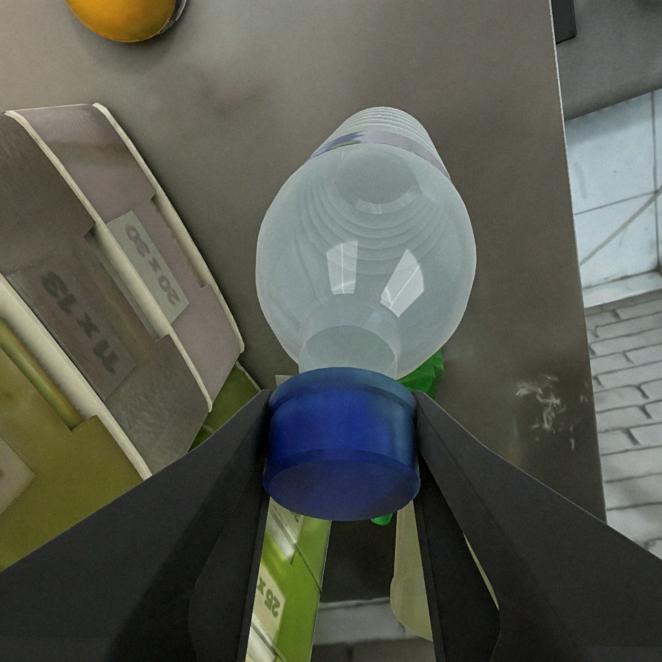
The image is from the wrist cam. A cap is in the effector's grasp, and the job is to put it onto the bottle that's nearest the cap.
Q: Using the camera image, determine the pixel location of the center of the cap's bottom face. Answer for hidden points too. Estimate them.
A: (342, 412)
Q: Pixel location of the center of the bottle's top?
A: (347, 368)
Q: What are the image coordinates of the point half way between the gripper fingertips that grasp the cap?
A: (341, 409)
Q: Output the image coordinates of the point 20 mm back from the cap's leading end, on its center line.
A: (340, 493)
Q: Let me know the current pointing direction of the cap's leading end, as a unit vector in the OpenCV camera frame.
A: [0.03, -0.73, 0.68]
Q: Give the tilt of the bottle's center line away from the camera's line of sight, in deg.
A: 35 deg
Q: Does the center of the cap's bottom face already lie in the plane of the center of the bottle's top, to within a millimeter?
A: no
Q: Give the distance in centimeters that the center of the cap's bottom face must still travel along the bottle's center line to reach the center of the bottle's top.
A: 1.35 cm
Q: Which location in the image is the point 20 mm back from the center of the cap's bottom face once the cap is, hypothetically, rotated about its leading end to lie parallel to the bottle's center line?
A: (332, 476)
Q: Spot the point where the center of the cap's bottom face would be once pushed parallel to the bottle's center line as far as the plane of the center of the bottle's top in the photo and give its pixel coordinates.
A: (347, 379)
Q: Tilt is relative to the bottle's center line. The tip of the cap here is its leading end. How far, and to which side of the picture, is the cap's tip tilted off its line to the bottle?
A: 6° to the left
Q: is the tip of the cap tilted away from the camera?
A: no
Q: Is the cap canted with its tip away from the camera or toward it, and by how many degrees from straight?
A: Tip toward the camera, 17°
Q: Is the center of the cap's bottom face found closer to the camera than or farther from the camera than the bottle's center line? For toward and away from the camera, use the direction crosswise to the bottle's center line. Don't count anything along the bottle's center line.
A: farther
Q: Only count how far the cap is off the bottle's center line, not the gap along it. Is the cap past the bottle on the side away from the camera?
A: Yes
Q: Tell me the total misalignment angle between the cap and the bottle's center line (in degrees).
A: 18 deg
